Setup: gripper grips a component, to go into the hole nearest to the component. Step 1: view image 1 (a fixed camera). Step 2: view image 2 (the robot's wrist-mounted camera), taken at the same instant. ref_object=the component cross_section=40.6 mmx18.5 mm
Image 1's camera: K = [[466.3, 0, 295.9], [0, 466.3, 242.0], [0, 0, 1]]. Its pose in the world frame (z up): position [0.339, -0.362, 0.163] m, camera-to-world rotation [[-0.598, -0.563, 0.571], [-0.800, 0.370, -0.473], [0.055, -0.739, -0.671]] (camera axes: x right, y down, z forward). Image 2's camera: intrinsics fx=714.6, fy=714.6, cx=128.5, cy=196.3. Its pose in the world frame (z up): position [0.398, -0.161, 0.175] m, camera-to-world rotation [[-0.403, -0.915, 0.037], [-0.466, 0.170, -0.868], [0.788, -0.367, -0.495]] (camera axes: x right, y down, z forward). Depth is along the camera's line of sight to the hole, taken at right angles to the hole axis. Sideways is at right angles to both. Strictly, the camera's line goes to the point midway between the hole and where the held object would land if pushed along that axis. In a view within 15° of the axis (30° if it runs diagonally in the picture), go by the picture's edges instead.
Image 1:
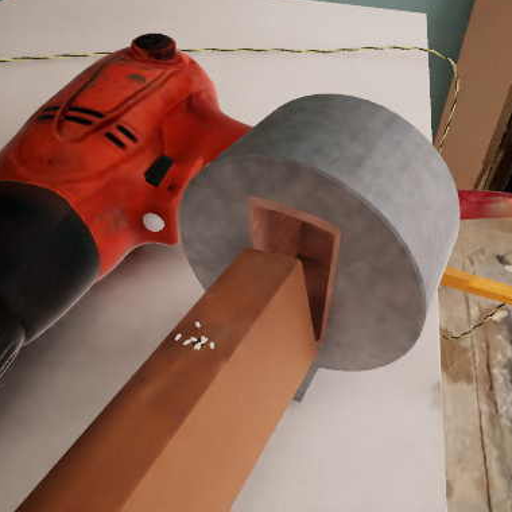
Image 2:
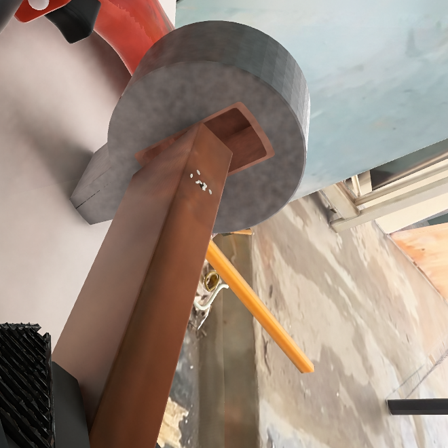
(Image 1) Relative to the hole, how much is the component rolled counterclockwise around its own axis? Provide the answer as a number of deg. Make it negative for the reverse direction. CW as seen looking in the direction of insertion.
12

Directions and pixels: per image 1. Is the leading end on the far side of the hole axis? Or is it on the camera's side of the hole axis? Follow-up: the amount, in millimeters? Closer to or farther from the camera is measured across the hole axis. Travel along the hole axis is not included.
9.3 mm to the far side

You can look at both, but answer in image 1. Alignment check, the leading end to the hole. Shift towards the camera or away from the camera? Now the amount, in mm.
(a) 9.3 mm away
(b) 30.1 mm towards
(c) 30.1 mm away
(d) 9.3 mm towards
d

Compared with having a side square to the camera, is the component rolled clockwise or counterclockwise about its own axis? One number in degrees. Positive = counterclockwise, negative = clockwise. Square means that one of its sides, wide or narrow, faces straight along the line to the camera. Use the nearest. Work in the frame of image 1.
32

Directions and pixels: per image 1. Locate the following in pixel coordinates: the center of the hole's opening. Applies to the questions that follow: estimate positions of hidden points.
(289, 278)

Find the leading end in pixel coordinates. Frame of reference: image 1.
(282, 304)

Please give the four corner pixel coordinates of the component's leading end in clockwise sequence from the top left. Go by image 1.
(243, 246), (301, 259), (317, 355), (267, 339)

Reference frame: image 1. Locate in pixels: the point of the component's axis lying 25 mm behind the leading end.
(237, 369)

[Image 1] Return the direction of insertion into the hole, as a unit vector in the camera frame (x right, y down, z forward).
[0.45, -0.58, 0.68]

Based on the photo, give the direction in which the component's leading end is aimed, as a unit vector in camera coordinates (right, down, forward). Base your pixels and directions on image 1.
[0.45, -0.59, 0.67]

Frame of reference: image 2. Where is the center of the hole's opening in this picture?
(203, 154)

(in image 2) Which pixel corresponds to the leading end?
(181, 165)

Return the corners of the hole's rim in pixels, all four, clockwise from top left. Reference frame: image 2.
(140, 154), (238, 105), (270, 154), (172, 198)

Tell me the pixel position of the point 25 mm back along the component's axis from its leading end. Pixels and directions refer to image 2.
(167, 201)

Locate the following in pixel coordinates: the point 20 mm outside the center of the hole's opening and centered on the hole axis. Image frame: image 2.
(195, 182)

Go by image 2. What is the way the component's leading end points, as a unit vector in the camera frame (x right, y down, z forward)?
[0.25, -0.57, 0.79]

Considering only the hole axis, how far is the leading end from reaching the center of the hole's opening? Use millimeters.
2.0 mm

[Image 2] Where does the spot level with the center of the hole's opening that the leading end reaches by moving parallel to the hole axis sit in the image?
(182, 162)

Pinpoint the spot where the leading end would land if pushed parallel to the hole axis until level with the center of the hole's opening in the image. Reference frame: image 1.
(285, 299)

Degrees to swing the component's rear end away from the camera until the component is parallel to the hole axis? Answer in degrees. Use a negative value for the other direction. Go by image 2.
-1

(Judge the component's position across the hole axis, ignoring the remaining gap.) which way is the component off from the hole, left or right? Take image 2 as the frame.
left

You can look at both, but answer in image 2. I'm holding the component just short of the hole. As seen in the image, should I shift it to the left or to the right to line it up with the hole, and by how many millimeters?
To the right, 7.1 mm

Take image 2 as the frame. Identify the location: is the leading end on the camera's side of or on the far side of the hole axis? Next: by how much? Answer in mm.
6.7 mm to the far side
